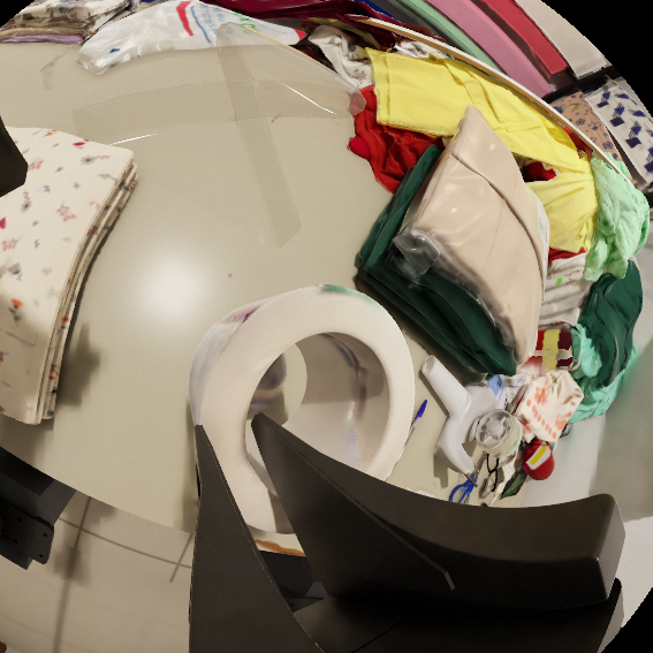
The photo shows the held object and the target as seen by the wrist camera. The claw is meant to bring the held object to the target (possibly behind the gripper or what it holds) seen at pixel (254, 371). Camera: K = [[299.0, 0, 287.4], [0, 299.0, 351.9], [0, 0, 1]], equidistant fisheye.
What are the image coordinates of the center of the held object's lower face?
(262, 383)
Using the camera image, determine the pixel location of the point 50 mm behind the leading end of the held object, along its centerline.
(287, 398)
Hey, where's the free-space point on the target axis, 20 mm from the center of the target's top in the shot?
(260, 371)
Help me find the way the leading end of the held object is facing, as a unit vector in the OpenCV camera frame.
[-0.38, -0.09, 0.92]
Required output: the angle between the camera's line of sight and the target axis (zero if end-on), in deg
15.6°
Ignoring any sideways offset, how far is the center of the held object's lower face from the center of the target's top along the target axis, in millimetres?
Hard to tell at this size: roughly 25 to 54 mm. A closer look would help.
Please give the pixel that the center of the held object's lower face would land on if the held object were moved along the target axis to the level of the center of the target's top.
(247, 379)
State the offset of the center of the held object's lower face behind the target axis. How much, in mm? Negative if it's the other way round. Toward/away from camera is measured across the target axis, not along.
-5.4
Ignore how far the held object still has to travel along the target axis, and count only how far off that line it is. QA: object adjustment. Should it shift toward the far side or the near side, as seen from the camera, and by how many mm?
Far side, 5.4 mm
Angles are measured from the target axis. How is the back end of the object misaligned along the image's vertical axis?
Tilted down
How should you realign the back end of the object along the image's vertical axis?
Tilt it up
